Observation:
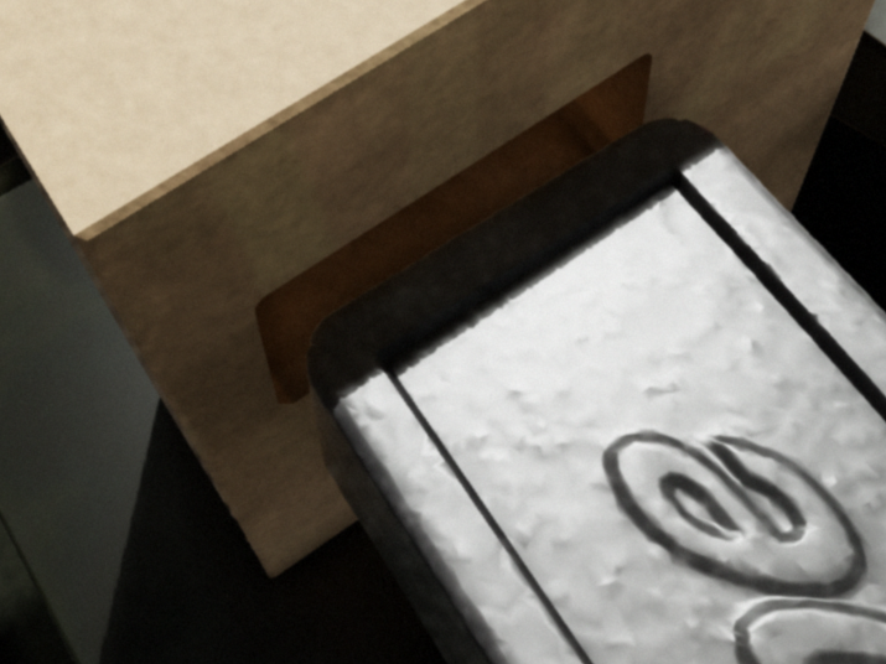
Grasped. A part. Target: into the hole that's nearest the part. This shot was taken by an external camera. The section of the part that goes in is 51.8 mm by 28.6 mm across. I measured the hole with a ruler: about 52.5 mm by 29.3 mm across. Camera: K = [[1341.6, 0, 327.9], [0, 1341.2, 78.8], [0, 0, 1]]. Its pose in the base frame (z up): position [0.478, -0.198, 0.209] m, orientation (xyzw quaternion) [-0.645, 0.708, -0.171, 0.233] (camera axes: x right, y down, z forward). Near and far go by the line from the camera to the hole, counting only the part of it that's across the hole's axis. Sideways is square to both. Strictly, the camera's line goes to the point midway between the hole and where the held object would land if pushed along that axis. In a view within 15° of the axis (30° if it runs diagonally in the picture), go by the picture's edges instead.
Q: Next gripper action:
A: Shift the part 2.4 mm toward the viewer. Then push it straight in.
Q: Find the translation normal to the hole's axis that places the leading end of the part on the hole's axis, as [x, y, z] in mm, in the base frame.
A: [-0.2, 0.3, 2.4]
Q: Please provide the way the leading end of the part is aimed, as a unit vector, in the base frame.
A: [0.88, 0.47, -0.01]
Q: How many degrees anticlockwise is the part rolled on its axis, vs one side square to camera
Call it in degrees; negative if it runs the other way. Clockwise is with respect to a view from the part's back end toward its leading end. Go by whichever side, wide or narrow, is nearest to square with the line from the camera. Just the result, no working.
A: -15.4
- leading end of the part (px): x=482, y=264
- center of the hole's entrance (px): x=462, y=236
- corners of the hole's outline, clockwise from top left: x=244, y=309, x=658, y=45, x=633, y=178, x=282, y=410
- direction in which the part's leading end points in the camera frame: [-0.52, -0.68, 0.52]
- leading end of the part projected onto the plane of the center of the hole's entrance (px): x=465, y=243
